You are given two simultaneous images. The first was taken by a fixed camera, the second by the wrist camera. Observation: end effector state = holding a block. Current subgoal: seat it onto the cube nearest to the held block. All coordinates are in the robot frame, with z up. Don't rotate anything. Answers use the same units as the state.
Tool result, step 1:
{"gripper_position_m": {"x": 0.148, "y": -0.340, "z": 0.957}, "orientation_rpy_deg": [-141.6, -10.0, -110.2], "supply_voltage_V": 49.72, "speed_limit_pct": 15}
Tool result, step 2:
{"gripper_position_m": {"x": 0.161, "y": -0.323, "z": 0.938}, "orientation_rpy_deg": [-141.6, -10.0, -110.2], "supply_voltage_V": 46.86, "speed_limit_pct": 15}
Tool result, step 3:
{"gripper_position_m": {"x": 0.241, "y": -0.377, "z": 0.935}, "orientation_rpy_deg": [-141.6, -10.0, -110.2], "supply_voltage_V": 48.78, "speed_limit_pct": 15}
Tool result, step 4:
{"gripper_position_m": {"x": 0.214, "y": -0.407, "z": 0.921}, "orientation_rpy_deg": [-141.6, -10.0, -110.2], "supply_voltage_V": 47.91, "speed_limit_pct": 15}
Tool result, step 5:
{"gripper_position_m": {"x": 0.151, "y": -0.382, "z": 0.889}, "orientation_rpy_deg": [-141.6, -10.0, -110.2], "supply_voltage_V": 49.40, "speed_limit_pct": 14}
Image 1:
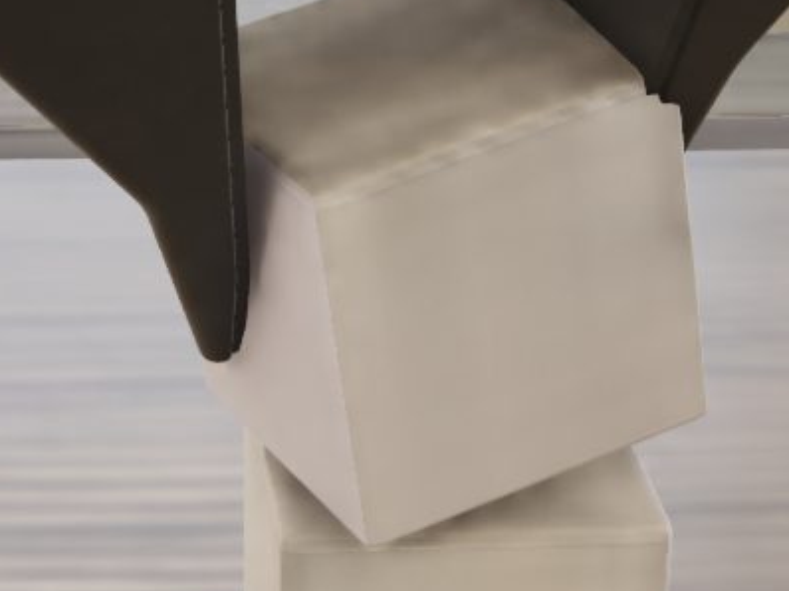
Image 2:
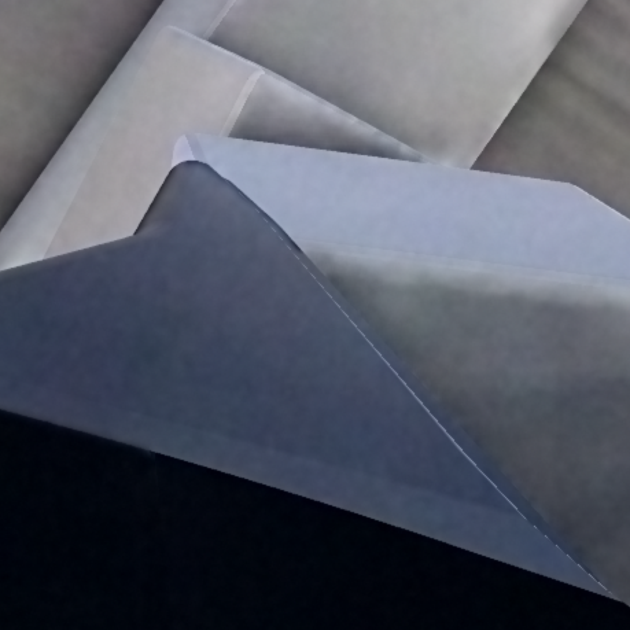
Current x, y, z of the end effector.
{"x": 0.151, "y": -0.382, "z": 0.889}

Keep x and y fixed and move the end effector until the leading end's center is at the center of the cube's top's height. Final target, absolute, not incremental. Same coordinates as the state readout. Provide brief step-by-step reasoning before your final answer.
Now at {"x": 0.151, "y": -0.382, "z": 0.889}
Move by {"x": 0.000, "y": 0.000, "z": -0.004}
x: 0.151 + 0.000 = 0.151
y: -0.382 + 0.000 = -0.382
z: 0.889 - 0.004 = 0.885
So: {"x": 0.151, "y": -0.382, "z": 0.885}

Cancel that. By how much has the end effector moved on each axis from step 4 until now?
{"x": -0.063, "y": 0.025, "z": -0.032}
